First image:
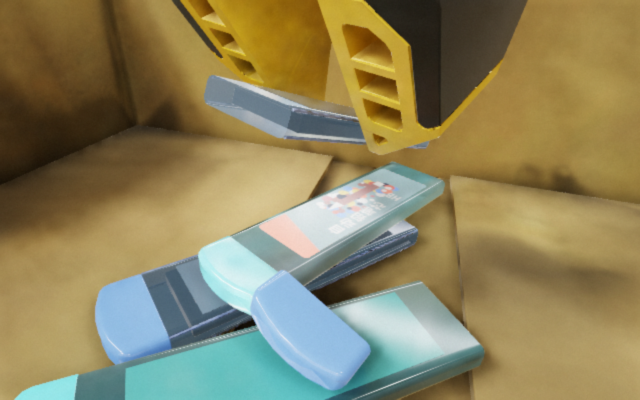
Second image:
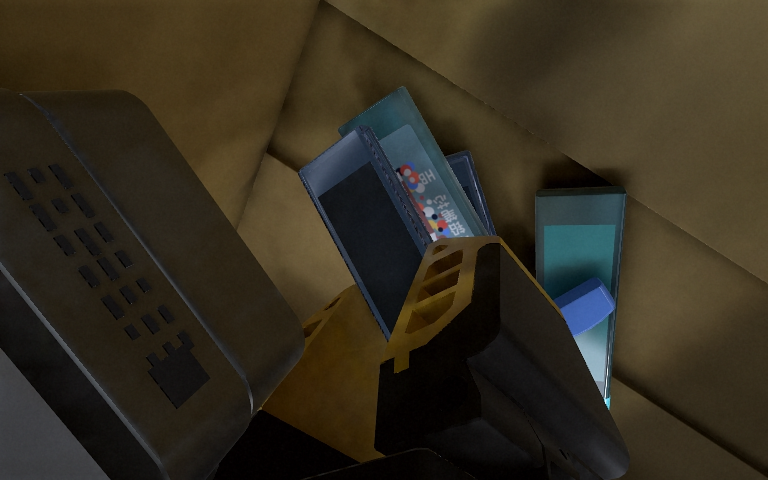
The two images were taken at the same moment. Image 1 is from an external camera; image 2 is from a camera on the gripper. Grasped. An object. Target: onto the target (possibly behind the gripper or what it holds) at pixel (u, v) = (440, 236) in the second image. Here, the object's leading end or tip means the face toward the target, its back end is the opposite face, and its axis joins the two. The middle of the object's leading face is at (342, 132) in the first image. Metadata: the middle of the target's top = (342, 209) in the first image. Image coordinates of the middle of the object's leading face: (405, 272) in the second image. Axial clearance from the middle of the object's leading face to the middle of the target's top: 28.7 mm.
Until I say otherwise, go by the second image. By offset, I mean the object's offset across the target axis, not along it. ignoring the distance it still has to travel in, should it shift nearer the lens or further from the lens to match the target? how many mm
nearer the lens, 3 mm
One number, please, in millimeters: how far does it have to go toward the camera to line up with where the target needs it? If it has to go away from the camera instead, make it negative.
+3 mm
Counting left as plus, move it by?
-6 mm
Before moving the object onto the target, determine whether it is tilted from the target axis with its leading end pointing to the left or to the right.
right
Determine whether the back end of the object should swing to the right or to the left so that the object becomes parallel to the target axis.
right
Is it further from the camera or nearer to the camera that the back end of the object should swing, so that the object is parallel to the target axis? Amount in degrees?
further, 13°
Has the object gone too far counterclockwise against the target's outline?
Yes
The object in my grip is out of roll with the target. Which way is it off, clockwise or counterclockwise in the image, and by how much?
Counterclockwise, by 4°.
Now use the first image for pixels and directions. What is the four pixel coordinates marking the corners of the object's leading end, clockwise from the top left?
(202, 102), (370, 128), (426, 150), (282, 141)
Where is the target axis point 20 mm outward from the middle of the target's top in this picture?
(347, 161)
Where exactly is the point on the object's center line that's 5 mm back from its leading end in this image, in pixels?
(346, 119)
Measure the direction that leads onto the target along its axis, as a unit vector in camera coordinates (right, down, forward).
[-0.06, 0.87, 0.50]
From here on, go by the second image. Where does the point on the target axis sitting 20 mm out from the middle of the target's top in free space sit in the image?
(428, 261)
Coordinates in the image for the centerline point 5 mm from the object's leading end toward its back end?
(399, 276)
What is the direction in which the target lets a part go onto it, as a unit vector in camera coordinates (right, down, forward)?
[0.32, -0.46, 0.83]
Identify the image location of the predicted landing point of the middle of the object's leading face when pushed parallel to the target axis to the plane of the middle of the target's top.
(424, 235)
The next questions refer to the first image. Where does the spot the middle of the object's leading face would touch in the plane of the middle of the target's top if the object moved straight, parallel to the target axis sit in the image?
(335, 200)
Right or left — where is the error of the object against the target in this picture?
Left
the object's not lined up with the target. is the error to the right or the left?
to the left
